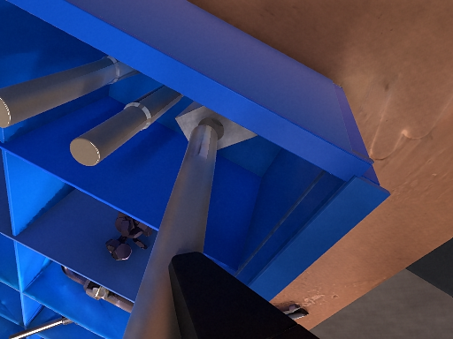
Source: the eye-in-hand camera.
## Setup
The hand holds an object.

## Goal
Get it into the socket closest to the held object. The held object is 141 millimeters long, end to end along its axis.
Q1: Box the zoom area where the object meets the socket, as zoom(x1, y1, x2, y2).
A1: zoom(150, 80, 260, 190)
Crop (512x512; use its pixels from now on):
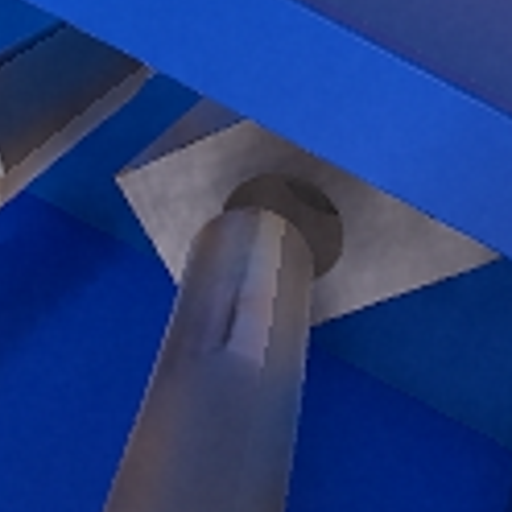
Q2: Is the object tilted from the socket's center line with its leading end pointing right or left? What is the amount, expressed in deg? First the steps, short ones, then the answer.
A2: Leading end at (251, 258)
50 mm back along its center line: (211, 435)
If it were straight, that would be at (117, 431)
The difference has a component of 90.3 px right
At about 7.97 px/mm, that's 90.3 / 7.97 = 11.3 mm
Its back end leans asin(11.3 / 50) = 13° that way, so its leading end points left
Answer: left, 13 degrees
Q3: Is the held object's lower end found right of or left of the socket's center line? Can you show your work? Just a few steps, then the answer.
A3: Leading end at (251, 258), socket at (282, 230)
Gap along the axis ≈ 11.5 mm
Pushed straight in, it lands at (274, 228)
Its miss has a component of 7.4 px left
Scale that way ≈ 6.01 px/mm
Offset = 7.4 / 6.01 = 1.2 mm
Answer: left
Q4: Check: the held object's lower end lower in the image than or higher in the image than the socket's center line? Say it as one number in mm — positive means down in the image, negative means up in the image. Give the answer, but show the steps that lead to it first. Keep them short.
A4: Leading end at (251, 258), socket at (282, 230)
Gap along the axis ≈ 11.5 mm
Pushed straight in, it lands at (274, 228)
Its miss has a component of 1.5 px up in the image
Scale that way ≈ 5.79 px/mm
Offset = 1.5 / 5.79 = 0.3 mm
Answer: -0.3
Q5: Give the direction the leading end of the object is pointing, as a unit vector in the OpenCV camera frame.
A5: [0.02, -0.53, 0.85]
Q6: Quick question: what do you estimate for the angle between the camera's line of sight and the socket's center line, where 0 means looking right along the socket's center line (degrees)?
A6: 30 degrees
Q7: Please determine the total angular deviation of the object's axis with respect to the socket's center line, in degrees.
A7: 13 degrees
